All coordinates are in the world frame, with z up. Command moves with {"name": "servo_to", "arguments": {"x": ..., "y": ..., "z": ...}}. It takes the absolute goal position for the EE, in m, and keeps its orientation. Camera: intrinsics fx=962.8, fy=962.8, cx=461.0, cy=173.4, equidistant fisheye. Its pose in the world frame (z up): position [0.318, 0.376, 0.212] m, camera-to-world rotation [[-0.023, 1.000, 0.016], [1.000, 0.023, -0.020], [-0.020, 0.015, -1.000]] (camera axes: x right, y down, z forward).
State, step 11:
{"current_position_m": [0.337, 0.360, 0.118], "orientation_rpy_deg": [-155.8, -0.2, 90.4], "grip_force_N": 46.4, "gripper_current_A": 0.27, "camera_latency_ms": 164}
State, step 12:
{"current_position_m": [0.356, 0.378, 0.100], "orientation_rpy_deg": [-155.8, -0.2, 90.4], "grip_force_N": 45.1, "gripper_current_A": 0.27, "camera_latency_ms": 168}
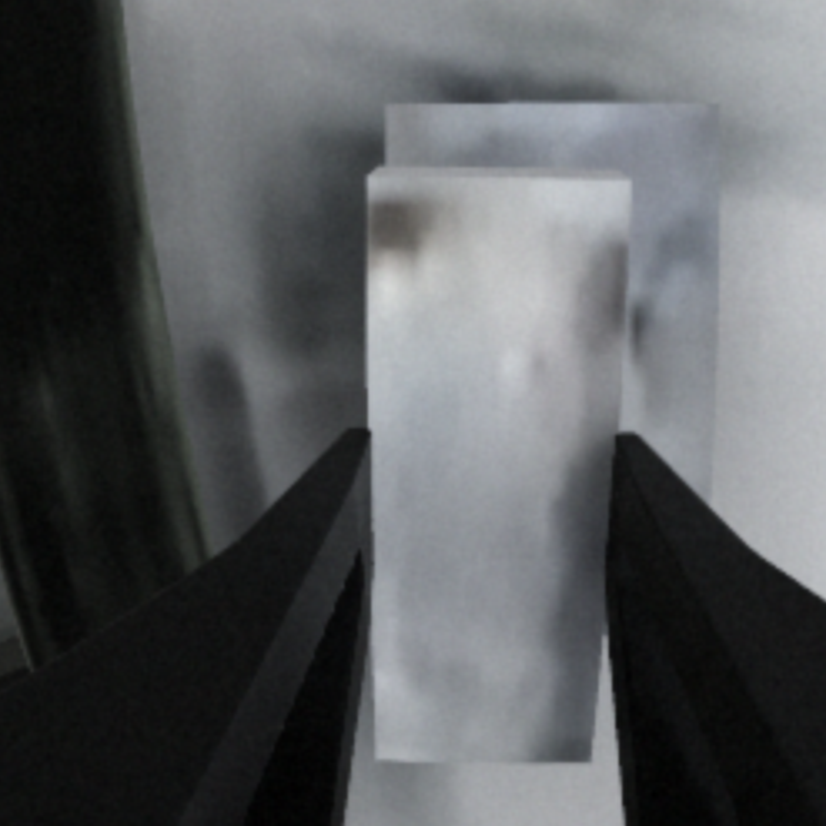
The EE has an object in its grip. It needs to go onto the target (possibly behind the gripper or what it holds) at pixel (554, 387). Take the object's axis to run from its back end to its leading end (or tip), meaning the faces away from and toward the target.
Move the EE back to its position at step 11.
{"name": "servo_to", "arguments": {"x": 0.337, "y": 0.360, "z": 0.118}}
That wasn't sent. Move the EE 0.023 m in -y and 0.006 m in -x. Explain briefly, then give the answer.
Now at [0.356, 0.378, 0.100]
Move by [-0.006, -0.023, 0.000]
x: 0.356 - 0.006 = 0.350
y: 0.378 - 0.023 = 0.355
z: 0.100 + 0.000 = 0.100
Answer: {"name": "servo_to", "arguments": {"x": 0.350, "y": 0.355, "z": 0.100}}
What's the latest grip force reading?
45.1 N
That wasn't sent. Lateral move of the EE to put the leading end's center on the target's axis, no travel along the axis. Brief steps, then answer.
Now at [0.356, 0.378, 0.100]
Move by [-0.010, 0.008, 0.000]
x: 0.356 - 0.010 = 0.346
y: 0.378 + 0.008 = 0.386
z: 0.100 + 0.000 = 0.100
Answer: {"name": "servo_to", "arguments": {"x": 0.346, "y": 0.386, "z": 0.100}}
